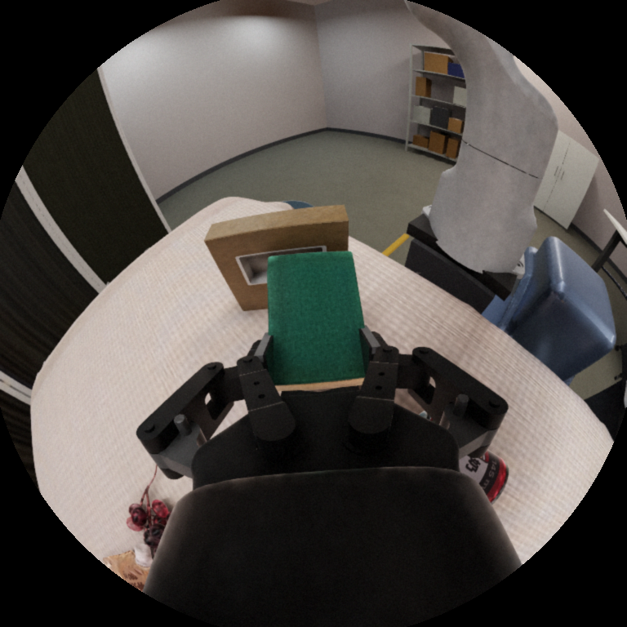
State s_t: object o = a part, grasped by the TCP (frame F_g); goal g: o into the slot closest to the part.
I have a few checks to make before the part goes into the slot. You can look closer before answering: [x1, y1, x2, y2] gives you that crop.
[200, 210, 450, 460]
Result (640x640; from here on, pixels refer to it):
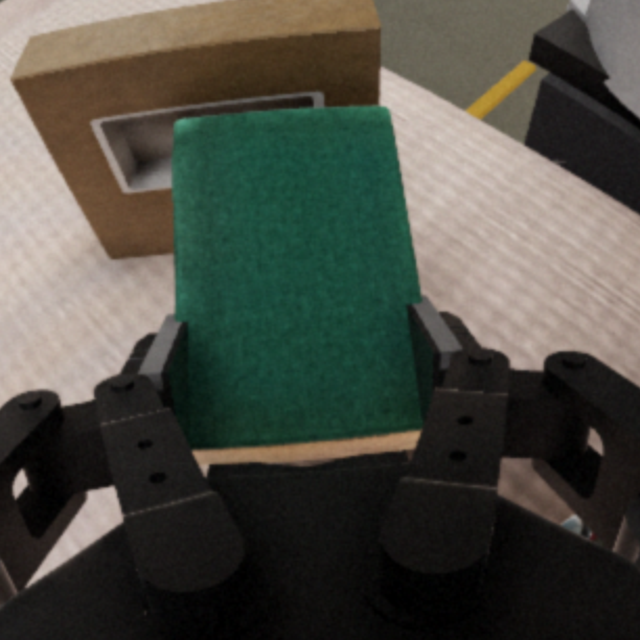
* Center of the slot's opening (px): (212,145)
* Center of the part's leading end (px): (282,137)
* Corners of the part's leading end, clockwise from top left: (174,116), (386,101), (377,157), (191,170)
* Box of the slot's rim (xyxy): [98, 95, 320, 190]
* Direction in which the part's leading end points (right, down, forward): [-0.07, -0.91, 0.41]
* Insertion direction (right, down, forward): [-0.04, -0.83, 0.56]
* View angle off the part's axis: 53°
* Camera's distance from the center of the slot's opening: 19.5 cm
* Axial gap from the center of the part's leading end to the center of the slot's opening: 3.5 mm
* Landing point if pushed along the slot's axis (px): (282,129)

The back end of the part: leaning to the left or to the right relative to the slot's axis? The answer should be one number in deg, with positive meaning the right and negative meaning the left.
2

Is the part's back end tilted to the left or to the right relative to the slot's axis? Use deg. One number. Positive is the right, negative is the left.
2

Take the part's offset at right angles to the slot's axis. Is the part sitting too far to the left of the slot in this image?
No

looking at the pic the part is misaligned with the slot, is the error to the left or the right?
to the right

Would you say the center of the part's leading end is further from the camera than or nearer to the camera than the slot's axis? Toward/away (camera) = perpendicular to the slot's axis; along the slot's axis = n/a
Nearer

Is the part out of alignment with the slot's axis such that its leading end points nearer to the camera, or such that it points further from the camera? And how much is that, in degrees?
Nearer, 9°
